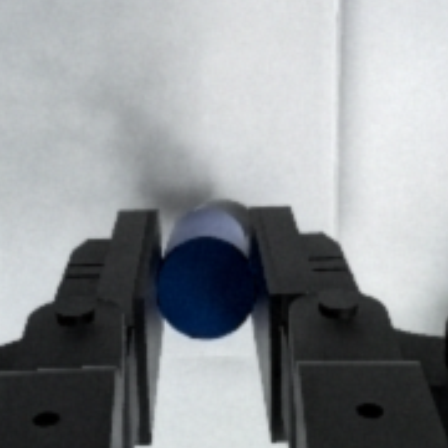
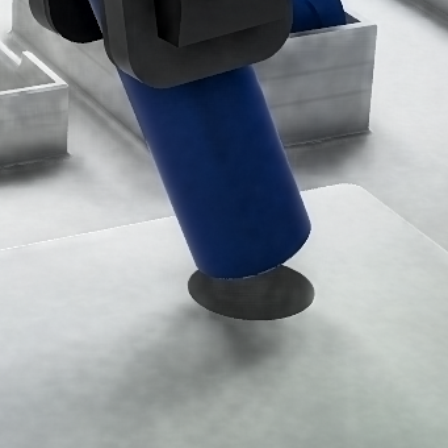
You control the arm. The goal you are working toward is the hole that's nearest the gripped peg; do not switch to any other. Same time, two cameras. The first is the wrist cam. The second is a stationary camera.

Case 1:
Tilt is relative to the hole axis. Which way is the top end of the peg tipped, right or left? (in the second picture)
It's tipped left.
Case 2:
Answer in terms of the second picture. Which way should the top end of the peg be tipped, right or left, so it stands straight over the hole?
It should be tipped right.
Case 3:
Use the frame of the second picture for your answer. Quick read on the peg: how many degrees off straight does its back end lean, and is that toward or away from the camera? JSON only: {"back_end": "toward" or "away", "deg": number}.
{"back_end": "toward", "deg": 6}
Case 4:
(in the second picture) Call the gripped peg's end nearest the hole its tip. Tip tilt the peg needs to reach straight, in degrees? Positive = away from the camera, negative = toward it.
-6°
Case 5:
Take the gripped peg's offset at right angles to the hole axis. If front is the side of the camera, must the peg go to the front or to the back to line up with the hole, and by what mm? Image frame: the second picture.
To the back, 3.0 mm.
